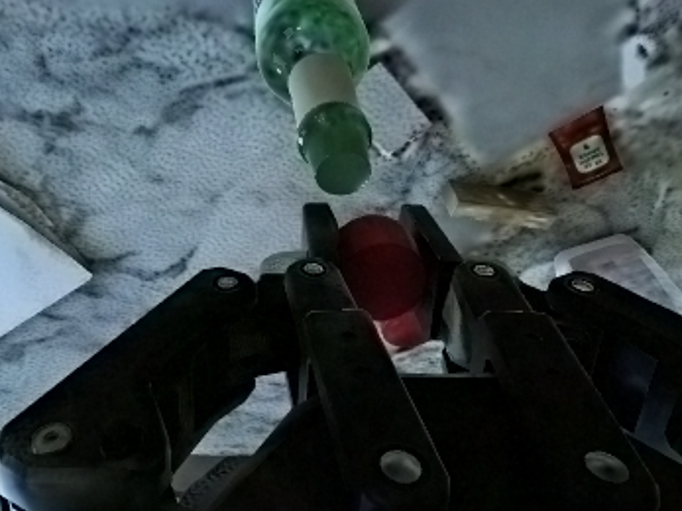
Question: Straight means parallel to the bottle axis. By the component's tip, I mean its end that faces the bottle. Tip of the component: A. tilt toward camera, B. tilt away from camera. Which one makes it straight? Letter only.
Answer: A
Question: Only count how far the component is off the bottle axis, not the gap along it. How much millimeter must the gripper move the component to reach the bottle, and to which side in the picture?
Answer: 2 mm to the left
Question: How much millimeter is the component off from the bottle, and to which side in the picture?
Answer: 2 mm to the right
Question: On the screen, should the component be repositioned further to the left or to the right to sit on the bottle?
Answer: It should be repositioned further to the left.
